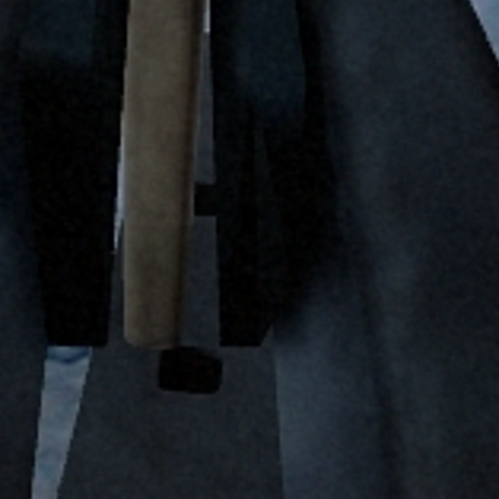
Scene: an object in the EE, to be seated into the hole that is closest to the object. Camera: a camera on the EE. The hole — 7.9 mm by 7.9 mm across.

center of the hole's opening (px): (190, 369)
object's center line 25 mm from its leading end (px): (158, 220)
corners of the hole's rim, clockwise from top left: (161, 344), (224, 349), (220, 394), (154, 389)
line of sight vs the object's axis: 29°
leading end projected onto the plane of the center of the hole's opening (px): (154, 355)
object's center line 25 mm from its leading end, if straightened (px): (159, 182)

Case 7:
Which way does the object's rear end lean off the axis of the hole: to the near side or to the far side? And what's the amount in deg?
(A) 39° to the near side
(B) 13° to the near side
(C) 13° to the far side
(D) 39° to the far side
B

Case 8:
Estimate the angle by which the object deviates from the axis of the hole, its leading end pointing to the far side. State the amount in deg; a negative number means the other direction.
13

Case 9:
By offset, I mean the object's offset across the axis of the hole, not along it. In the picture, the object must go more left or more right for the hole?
More right

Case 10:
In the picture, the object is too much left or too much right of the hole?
Too much left

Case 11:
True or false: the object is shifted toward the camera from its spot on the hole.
False
